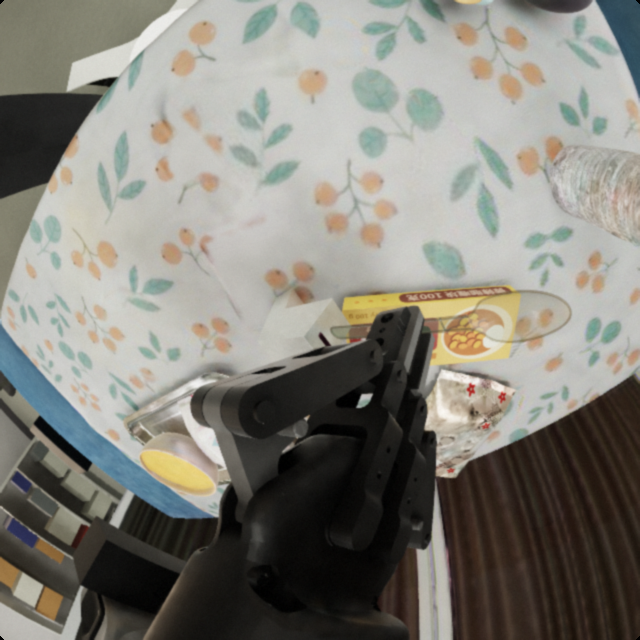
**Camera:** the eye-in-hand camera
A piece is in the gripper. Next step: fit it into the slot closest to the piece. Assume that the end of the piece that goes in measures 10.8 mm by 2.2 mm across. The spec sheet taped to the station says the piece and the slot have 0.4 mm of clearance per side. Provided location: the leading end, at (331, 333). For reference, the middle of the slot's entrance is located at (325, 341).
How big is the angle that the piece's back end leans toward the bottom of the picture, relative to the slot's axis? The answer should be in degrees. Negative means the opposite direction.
+1
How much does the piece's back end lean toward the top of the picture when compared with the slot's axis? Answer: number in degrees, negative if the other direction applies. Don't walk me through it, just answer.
-1
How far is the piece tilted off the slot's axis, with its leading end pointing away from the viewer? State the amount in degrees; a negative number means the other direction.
-1
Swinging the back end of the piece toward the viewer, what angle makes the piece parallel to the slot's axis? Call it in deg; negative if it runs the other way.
+1
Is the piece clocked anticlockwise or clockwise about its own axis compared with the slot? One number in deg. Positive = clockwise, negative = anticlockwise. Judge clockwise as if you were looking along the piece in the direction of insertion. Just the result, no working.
-3
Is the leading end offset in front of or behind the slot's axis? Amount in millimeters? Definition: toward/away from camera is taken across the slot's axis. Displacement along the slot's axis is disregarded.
6 mm behind
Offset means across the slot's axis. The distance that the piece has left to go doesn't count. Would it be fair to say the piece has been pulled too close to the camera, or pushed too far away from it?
pushed
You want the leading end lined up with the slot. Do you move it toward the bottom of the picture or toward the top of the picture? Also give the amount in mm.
5 mm down
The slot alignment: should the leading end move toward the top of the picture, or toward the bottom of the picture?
down
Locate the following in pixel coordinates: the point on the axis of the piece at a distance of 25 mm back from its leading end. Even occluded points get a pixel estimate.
(363, 330)
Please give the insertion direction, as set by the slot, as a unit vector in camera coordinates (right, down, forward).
[-0.67, 0.11, 0.73]
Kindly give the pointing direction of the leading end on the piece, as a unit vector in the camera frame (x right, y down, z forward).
[-0.68, 0.09, 0.72]
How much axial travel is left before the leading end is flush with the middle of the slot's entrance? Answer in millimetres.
0 mm
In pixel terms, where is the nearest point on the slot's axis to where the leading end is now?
(325, 341)
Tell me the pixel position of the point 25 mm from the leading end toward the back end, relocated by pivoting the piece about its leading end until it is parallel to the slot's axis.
(363, 330)
